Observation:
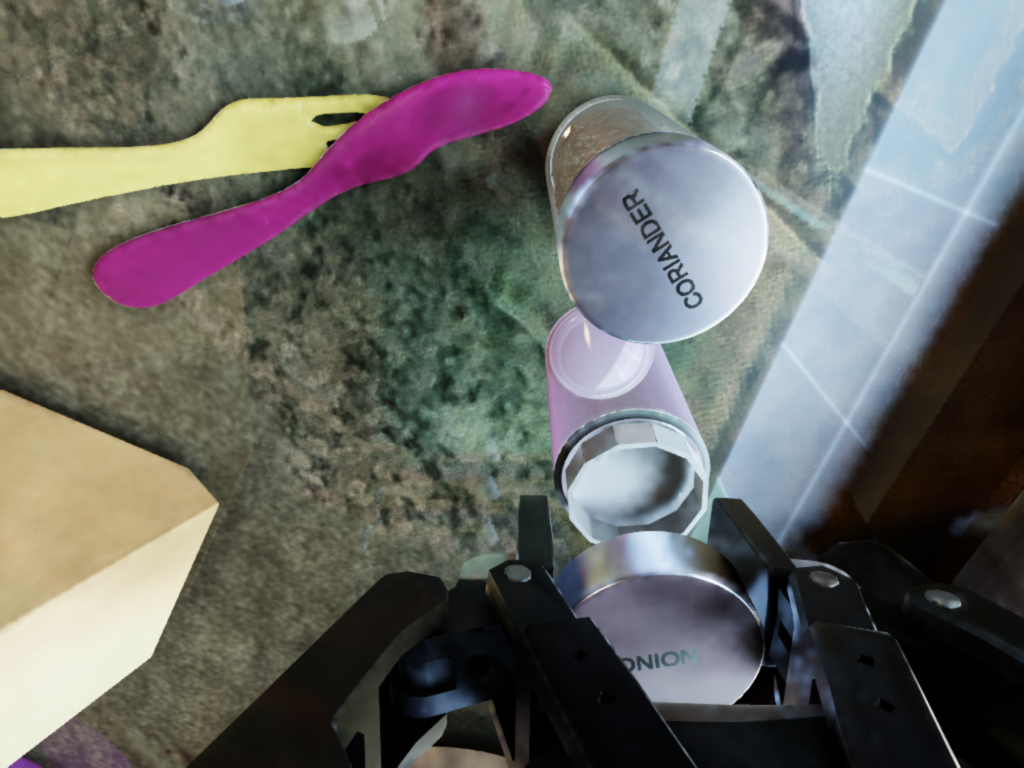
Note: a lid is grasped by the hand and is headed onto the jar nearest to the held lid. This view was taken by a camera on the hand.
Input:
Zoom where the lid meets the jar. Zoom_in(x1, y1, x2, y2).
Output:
zoom_in(480, 348, 900, 768)
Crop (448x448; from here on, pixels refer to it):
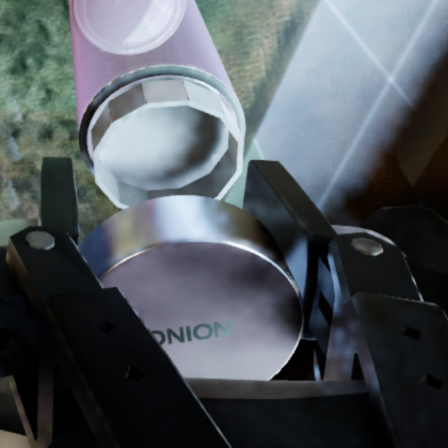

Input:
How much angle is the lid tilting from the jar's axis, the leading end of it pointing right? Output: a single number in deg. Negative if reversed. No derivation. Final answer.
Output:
-2.1

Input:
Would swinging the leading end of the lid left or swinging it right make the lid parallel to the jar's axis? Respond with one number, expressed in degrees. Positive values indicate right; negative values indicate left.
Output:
2.1

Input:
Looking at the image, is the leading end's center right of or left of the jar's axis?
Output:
Left

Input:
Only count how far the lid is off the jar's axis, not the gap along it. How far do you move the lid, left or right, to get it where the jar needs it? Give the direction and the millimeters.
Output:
4.4 mm right

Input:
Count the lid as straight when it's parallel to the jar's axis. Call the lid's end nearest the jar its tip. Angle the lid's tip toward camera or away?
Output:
toward

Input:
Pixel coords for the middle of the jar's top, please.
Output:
[168, 162]

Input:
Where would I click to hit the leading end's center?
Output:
[174, 282]

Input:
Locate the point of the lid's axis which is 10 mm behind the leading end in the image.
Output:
[184, 321]

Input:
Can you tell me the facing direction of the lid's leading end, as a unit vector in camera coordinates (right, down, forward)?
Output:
[0.00, -0.41, 0.91]

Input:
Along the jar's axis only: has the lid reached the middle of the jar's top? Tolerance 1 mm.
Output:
No

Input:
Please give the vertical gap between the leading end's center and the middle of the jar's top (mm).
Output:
36.2 mm

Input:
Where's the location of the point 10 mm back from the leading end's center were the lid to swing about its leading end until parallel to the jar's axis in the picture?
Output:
[183, 324]

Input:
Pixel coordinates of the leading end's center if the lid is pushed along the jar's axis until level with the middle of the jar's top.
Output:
[150, 165]
